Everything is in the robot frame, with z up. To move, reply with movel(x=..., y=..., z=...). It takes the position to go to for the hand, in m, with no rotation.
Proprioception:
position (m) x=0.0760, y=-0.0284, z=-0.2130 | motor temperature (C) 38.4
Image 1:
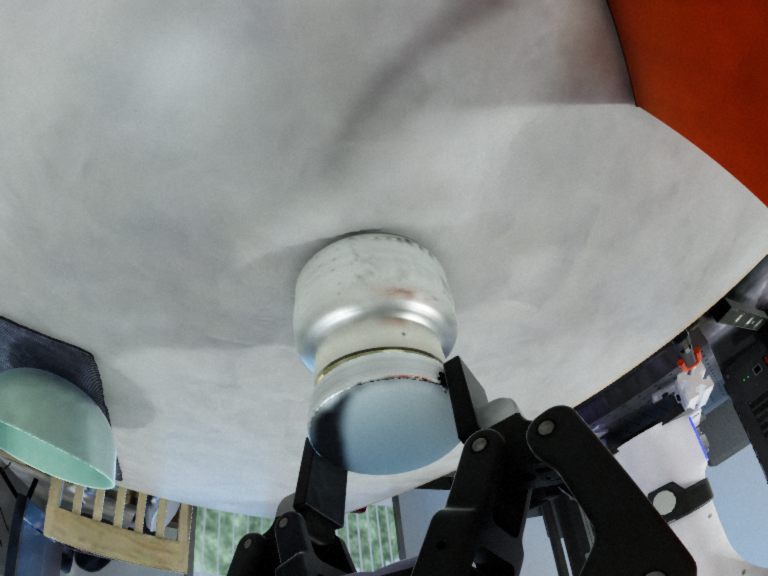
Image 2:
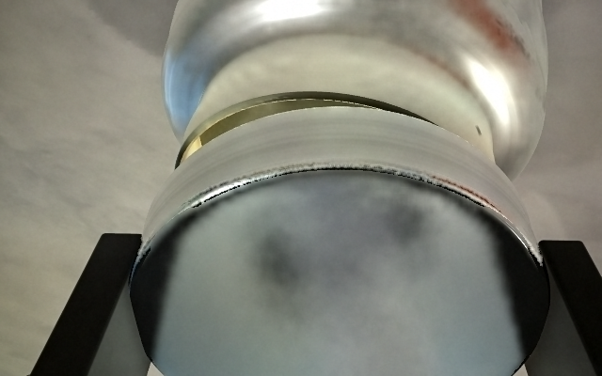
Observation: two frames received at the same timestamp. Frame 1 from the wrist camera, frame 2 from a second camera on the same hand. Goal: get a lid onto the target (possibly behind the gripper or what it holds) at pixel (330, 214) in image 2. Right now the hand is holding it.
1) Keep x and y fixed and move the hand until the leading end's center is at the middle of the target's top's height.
movel(x=0.0760, y=-0.0284, z=-0.2257)
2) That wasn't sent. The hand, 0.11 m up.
movel(x=0.0760, y=-0.0284, z=-0.1030)
